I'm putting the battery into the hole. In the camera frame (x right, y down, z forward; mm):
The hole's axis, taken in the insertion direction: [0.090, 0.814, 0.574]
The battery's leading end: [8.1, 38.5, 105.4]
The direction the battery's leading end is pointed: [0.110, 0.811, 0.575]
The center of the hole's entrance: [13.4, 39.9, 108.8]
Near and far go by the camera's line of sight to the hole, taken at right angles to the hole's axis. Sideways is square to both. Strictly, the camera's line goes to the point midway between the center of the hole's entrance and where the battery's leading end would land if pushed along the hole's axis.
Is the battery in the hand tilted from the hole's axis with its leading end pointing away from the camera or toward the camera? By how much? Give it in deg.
Away, 0.2°
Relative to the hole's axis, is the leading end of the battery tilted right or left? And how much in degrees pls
Right, 1.1°
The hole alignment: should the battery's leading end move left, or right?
Right
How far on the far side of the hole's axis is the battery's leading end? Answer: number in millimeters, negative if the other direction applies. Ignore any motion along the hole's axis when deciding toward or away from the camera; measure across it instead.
-2.1
